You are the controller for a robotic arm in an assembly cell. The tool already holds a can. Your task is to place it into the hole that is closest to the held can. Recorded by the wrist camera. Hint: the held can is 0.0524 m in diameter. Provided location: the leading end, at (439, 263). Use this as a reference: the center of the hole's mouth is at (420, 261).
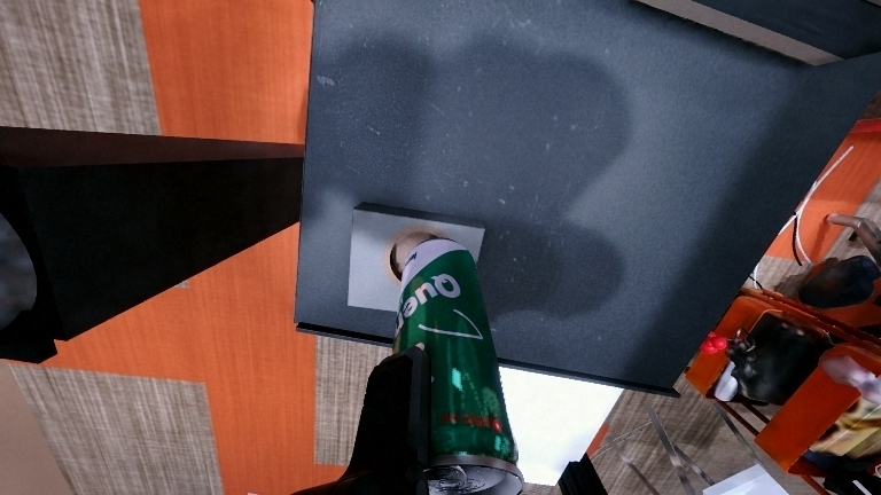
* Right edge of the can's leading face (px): (469, 264)
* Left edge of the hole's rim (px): (389, 259)
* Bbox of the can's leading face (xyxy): [408, 236, 469, 286]
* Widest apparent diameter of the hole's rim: 62 px
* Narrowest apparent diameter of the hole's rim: 56 px
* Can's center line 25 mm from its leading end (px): (440, 285)
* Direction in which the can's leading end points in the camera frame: [-0.03, -0.55, 0.83]
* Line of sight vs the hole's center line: 23 deg
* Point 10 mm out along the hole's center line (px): (419, 265)
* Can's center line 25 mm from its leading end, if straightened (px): (439, 277)
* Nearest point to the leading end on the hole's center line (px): (417, 281)
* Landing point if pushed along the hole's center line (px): (438, 245)
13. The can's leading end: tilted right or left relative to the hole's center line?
Left
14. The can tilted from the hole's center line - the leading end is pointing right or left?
Left
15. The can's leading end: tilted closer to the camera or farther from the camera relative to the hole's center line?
Closer
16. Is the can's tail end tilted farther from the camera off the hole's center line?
Yes
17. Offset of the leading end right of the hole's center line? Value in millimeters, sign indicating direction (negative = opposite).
+16
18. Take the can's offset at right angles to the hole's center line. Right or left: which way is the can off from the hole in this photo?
It's off to the right.
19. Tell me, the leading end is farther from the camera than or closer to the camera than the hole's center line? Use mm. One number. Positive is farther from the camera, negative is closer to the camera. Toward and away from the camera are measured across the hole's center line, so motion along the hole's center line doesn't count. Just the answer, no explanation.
-16
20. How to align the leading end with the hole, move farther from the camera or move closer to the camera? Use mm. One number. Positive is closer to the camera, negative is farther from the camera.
-16
